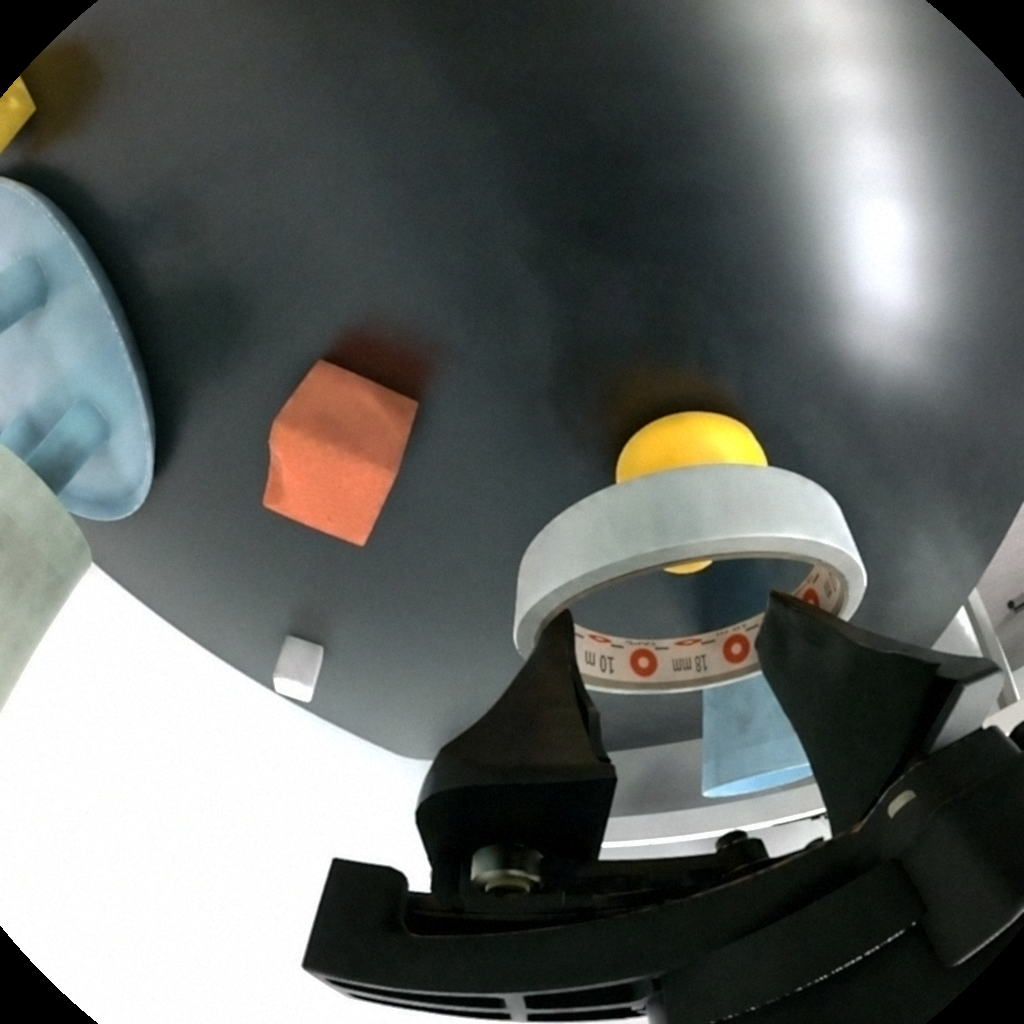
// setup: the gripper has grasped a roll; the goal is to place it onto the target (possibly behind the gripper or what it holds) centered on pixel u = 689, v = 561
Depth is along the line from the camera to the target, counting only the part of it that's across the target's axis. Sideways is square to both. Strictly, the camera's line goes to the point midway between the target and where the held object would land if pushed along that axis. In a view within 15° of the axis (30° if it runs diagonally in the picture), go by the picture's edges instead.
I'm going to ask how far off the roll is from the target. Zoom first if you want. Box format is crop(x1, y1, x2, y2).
crop(460, 300, 940, 780)
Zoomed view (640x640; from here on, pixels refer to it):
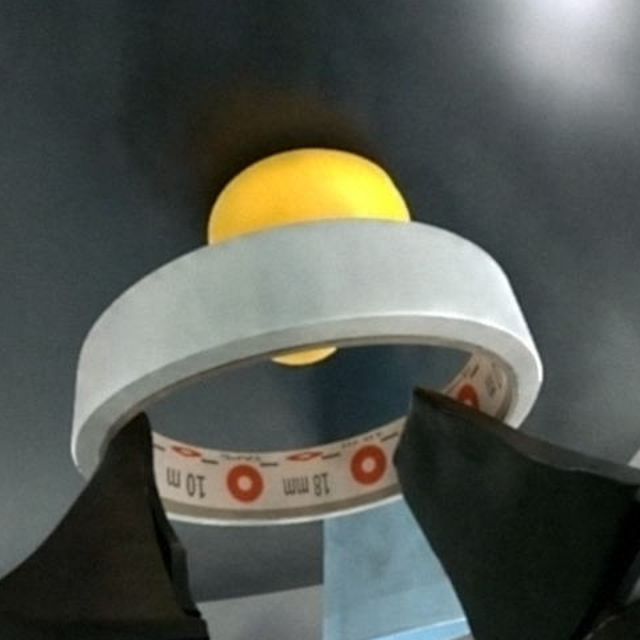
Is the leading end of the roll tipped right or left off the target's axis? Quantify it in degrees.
Right, 3°
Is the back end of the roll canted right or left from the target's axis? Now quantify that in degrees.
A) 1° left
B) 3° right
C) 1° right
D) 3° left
D
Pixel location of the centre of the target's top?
[305, 348]
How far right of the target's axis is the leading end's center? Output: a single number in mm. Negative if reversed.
-2.1
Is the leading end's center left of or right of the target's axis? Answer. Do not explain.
Left
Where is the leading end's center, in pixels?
[300, 374]
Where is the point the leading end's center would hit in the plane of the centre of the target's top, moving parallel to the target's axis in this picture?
[297, 357]
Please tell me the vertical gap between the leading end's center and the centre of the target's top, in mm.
4.3 mm
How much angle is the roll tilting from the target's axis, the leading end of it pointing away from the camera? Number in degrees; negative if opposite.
-3
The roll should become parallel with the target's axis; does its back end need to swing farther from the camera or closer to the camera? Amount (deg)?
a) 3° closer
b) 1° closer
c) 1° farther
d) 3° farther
a
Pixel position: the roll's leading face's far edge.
[319, 455]
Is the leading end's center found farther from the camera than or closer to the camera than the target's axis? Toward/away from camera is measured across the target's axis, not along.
Farther
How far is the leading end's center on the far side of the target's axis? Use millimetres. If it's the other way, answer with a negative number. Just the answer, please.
2.4
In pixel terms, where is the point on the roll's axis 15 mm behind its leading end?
[310, 442]
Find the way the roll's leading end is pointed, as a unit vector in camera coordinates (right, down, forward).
[0.07, -0.77, 0.63]
